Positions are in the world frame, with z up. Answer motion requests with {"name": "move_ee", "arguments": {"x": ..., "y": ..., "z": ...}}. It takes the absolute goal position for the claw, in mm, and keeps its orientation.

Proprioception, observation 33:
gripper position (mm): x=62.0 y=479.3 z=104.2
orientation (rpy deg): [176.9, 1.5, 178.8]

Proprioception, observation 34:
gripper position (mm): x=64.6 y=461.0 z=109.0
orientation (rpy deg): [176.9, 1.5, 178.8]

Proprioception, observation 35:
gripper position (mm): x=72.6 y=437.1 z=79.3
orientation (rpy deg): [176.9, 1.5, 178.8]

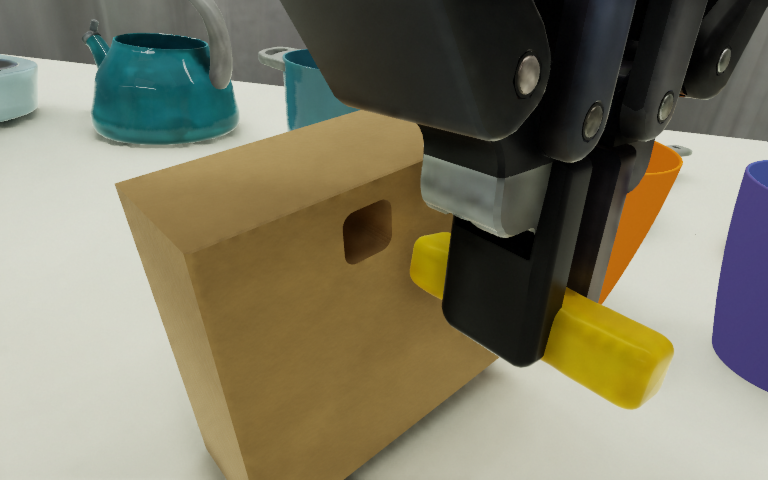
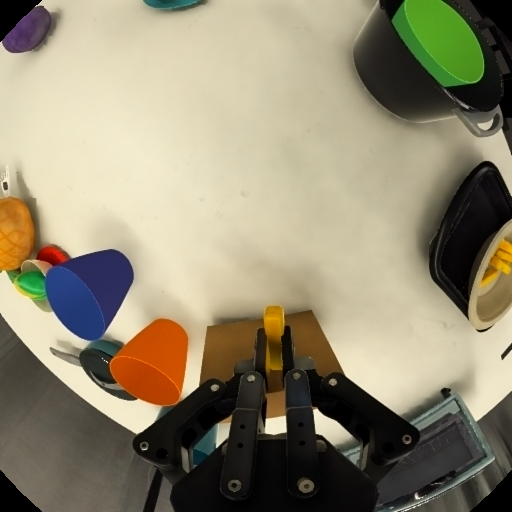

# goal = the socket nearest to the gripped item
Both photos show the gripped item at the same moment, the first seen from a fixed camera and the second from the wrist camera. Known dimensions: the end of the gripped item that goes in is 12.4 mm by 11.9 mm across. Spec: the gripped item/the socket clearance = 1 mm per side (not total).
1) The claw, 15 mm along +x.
{"name": "move_ee", "arguments": {"x": 87.6, "y": 437.1, "z": 79.3}}
